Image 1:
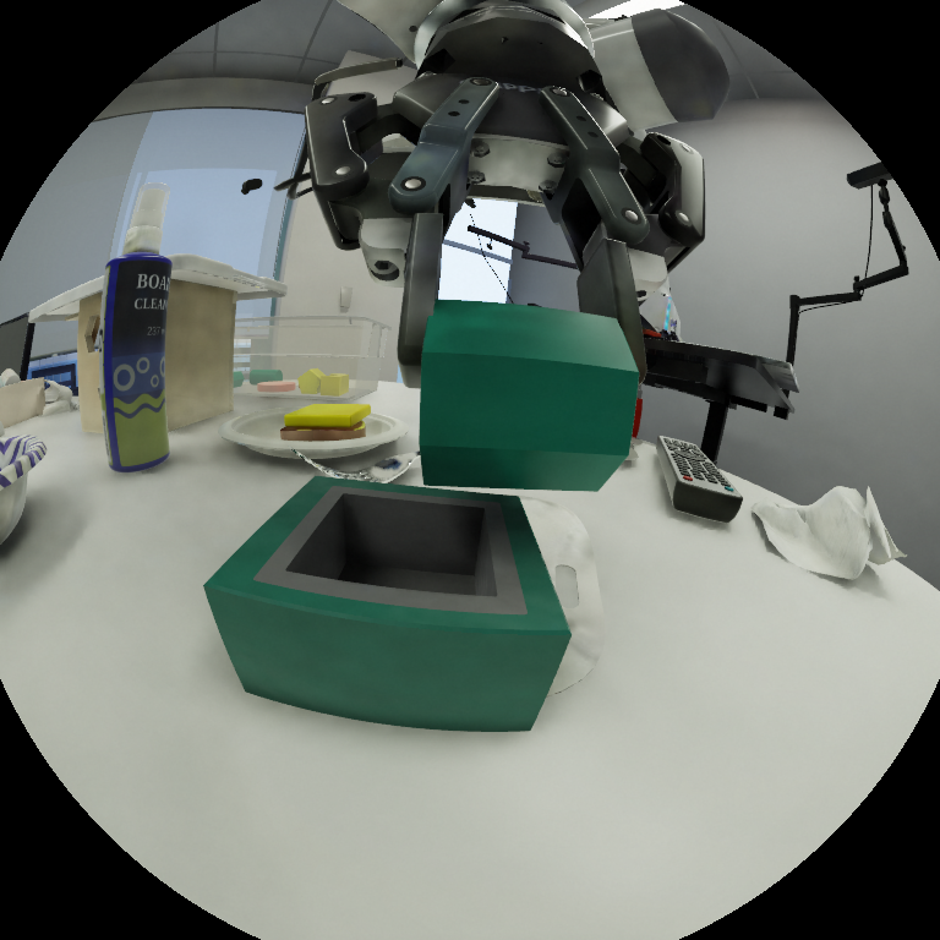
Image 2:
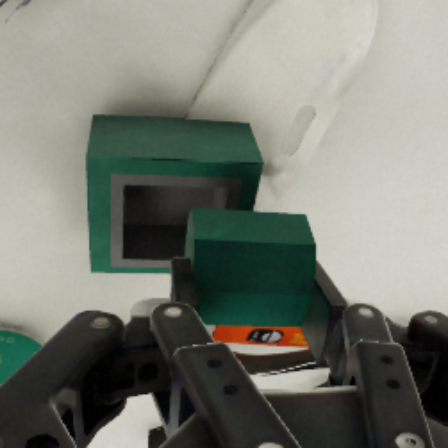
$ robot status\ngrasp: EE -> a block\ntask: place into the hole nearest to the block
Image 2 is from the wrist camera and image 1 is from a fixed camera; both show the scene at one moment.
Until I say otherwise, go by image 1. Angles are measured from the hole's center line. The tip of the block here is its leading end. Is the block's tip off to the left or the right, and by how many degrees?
The right, 3°
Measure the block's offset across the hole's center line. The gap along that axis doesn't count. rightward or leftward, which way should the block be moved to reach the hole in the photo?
leftward
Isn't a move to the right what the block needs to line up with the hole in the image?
No
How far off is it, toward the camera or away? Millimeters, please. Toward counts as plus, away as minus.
-9.3 mm
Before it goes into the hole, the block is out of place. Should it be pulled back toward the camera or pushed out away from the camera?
Pulled back
